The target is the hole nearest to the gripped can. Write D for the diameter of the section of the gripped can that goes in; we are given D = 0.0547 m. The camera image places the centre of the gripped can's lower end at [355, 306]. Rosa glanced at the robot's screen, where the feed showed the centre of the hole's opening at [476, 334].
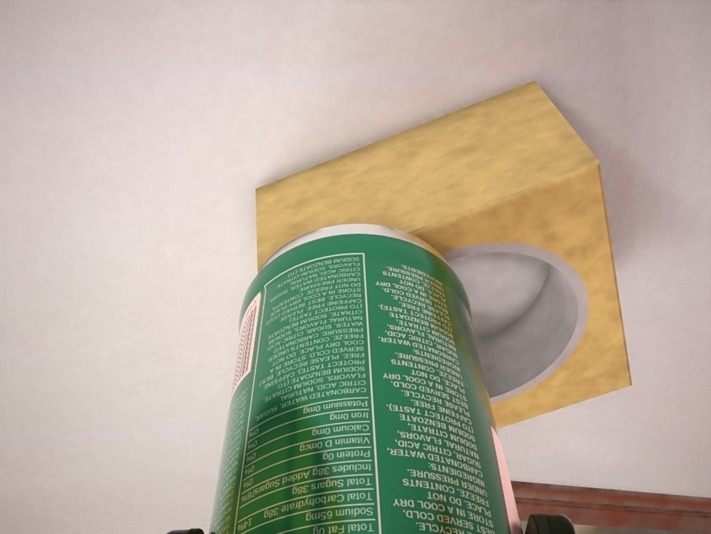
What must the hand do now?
Tilt the gripped can's tail end 6° to the right, pivoting on its leading end. Move the gripped can 27.8 mm to the right and 24.9 mm further from the camera. Then guide it straight in.
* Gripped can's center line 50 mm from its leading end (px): [362, 490]
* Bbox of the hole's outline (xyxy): [374, 252, 577, 403]
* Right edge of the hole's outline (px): [578, 306]
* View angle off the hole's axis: 47°
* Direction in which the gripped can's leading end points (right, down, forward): [-0.03, -0.65, 0.76]
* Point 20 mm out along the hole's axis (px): [498, 391]
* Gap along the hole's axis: 3.2 mm
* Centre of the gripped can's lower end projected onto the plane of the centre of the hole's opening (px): [353, 297]
